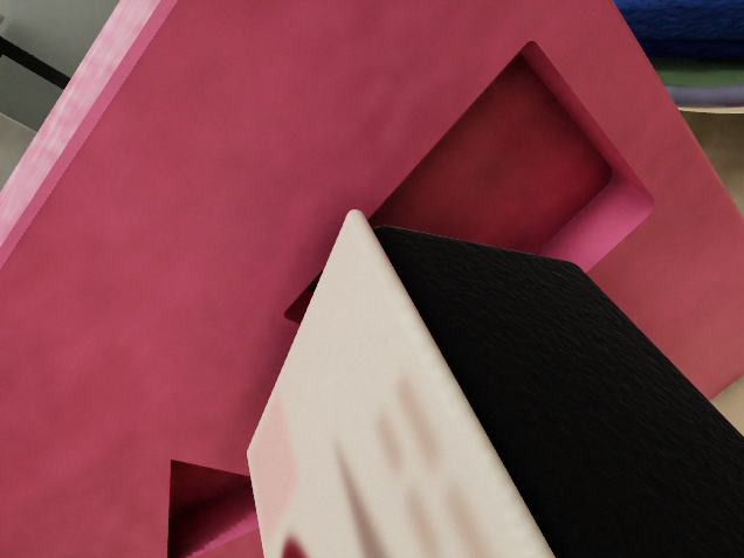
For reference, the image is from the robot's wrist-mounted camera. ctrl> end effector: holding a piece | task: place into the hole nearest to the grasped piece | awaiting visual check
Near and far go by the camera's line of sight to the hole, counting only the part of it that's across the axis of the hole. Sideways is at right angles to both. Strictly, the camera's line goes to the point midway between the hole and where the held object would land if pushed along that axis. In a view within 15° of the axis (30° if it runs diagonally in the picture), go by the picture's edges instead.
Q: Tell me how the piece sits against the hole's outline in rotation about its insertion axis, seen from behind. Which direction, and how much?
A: Counterclockwise, 21 degrees

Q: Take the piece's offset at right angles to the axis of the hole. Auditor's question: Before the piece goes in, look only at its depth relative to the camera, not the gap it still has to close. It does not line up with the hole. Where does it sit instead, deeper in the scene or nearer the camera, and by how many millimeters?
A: Deeper in the scene, 2 mm

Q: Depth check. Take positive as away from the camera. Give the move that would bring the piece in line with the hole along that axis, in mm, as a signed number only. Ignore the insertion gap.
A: -2

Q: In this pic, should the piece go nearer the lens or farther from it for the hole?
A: Nearer

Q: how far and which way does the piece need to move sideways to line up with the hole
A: 19 mm right

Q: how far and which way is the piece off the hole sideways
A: 19 mm left

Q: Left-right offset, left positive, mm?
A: 19 mm
